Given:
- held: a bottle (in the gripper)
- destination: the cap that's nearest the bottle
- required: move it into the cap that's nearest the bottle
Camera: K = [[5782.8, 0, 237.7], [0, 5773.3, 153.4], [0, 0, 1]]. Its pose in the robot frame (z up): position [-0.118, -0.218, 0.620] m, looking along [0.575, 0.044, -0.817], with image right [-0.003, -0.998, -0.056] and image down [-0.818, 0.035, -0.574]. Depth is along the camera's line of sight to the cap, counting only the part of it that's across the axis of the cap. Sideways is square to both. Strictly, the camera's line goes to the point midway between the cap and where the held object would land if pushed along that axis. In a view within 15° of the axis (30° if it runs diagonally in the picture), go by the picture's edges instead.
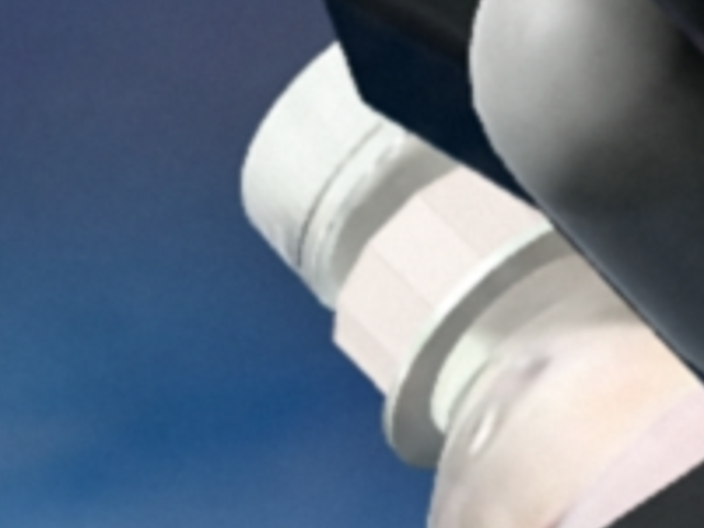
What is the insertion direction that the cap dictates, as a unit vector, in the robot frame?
[0.81, 0.59, 0.03]

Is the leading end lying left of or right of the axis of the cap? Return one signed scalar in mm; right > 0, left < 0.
-5.1

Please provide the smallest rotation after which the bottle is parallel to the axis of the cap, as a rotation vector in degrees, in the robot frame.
[1, -1, -1]

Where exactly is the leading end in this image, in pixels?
(438, 257)

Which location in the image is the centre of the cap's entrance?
(442, 199)

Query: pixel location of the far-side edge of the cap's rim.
(483, 244)

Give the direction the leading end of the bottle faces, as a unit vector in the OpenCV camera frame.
[-0.61, -0.63, 0.48]

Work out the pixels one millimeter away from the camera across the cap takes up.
3.6

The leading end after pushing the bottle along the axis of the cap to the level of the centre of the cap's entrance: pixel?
(411, 227)
